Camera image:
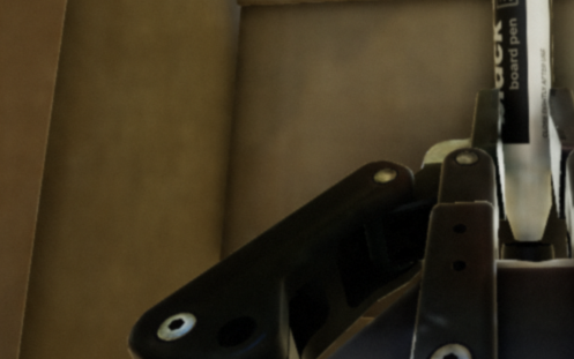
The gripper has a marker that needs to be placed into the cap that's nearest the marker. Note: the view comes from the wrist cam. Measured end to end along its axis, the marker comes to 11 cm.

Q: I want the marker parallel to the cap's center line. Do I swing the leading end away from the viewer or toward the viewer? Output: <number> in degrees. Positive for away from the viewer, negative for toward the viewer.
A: -8

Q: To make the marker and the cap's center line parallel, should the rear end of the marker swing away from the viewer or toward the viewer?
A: Away

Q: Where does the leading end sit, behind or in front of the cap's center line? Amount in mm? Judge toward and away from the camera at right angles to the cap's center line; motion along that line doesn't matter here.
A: Unclear from this view: somewhere between 12 mm in front and 5 mm behind. A closer look or another angle would help.
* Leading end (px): (528, 238)
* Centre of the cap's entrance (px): (527, 245)
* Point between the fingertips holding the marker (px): (524, 116)
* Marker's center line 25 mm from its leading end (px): (526, 154)
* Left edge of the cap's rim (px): (502, 245)
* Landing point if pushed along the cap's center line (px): (528, 244)
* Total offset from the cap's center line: 2 mm
